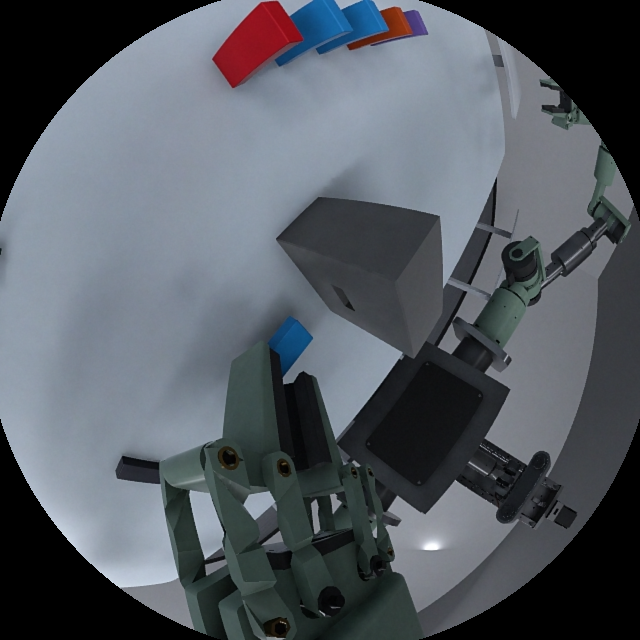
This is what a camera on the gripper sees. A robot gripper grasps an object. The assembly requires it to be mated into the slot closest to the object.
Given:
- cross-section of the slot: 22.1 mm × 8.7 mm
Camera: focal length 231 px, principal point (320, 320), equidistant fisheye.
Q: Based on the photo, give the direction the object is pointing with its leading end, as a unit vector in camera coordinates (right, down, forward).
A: [0.60, -0.77, 0.21]

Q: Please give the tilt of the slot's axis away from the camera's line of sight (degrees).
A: 74

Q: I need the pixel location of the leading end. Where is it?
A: (302, 327)

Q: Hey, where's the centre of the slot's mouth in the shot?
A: (343, 298)

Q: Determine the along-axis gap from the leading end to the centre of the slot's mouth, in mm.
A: 25.3

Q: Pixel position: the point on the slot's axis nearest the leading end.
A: (314, 335)

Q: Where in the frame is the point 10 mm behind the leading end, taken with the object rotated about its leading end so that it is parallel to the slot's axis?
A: (290, 341)

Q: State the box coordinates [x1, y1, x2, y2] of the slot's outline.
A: [329, 283, 355, 311]

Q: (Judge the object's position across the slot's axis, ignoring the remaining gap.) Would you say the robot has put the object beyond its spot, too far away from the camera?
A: Yes

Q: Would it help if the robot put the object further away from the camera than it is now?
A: No

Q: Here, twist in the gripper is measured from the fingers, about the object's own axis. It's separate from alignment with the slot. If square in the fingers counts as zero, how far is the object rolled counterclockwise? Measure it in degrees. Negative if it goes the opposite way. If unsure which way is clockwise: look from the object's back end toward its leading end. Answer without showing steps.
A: -12

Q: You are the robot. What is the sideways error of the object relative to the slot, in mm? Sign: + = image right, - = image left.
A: -7.7 mm

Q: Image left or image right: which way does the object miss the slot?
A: Image left

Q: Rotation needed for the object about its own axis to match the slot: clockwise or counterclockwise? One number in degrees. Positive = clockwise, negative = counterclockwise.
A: -1

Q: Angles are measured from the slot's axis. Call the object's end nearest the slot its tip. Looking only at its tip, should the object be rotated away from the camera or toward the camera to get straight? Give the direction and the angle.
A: Toward the camera, 4°

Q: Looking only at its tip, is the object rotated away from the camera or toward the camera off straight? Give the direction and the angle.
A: Away from the camera, 4°

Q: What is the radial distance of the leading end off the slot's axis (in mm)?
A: 10.3
